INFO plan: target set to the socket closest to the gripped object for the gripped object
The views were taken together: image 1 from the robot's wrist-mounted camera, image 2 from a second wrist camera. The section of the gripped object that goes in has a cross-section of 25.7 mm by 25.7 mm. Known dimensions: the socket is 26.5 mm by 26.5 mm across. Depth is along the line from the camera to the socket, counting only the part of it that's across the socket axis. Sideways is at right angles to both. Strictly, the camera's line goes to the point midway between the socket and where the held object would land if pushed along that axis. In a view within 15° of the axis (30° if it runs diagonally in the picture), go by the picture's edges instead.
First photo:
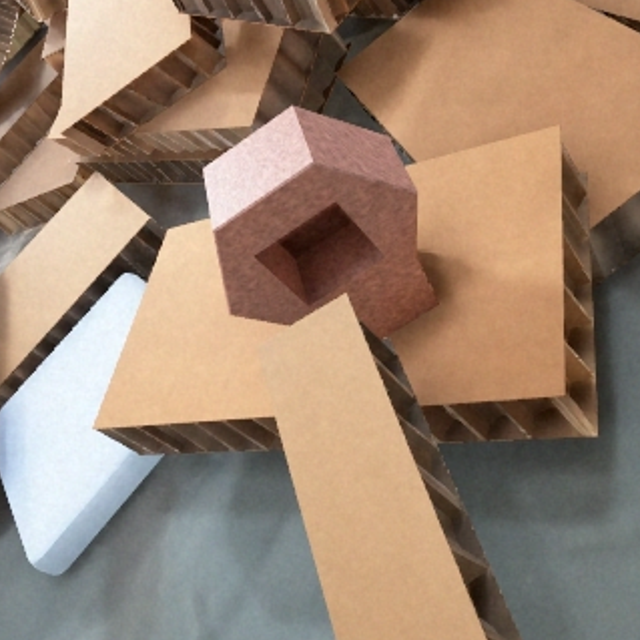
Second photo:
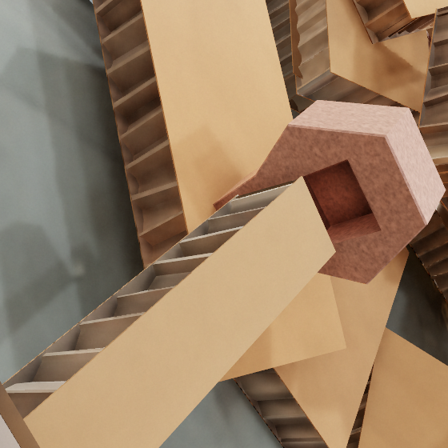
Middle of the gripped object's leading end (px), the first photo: (325, 341)
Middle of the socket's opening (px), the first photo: (321, 256)
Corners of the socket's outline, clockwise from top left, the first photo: (253, 256), (335, 201), (385, 257), (308, 306)
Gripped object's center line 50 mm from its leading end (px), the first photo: (396, 539)
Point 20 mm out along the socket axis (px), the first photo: (338, 309)
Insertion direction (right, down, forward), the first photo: [-0.21, -0.58, 0.79]
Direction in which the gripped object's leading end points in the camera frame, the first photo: [-0.28, -0.65, 0.70]
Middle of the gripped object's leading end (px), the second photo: (284, 222)
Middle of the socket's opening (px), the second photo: (328, 207)
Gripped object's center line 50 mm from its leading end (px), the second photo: (191, 309)
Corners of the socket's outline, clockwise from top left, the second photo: (278, 185), (347, 159), (381, 230), (311, 250)
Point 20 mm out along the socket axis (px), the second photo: (306, 233)
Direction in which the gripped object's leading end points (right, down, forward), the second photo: [0.63, -0.51, 0.59]
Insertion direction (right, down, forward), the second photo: [0.55, -0.48, 0.68]
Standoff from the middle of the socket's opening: 24.1 mm
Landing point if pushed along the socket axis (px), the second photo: (312, 192)
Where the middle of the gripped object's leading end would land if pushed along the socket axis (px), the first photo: (306, 275)
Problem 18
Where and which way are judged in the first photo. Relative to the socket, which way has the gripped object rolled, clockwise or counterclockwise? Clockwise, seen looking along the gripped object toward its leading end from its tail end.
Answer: Clockwise
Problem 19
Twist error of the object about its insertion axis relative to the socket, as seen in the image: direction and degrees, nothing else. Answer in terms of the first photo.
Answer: clockwise 3°
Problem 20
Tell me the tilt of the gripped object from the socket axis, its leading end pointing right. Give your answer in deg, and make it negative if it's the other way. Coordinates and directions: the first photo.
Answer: -3
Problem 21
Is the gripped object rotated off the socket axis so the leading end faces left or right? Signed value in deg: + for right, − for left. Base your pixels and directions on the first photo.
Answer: -3
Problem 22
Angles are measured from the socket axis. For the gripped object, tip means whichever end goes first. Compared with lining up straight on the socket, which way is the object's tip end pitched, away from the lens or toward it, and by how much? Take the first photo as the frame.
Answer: Toward the lens, 7°
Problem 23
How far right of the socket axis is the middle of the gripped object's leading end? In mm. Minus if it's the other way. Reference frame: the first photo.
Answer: -5.5
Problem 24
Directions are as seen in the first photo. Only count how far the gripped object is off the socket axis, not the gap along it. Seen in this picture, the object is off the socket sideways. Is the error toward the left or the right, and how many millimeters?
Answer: Toward the left, 5.5 mm
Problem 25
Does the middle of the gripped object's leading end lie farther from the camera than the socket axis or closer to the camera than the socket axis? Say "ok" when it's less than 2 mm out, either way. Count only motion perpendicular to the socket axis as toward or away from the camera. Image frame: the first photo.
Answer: Farther
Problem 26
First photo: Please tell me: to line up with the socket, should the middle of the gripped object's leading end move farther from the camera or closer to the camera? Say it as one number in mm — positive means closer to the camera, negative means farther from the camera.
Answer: +5.2
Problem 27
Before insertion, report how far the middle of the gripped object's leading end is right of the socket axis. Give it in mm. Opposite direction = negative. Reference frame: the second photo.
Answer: -7.5
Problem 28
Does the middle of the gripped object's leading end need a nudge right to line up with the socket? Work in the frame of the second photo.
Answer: Yes
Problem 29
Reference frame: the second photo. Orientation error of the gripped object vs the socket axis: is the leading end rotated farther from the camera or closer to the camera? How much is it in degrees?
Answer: Closer, 7°
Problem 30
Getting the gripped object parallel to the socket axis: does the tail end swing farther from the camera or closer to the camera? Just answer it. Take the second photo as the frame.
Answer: Closer
